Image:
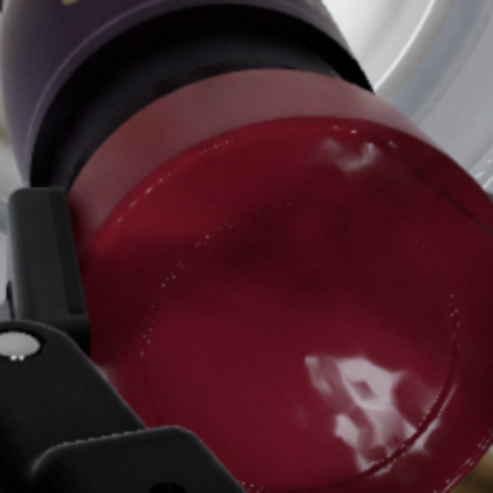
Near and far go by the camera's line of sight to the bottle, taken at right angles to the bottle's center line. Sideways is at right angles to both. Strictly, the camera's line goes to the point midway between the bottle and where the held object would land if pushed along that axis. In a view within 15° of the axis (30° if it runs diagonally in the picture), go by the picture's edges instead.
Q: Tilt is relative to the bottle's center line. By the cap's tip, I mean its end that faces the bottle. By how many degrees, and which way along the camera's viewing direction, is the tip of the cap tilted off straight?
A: 10° away from the camera
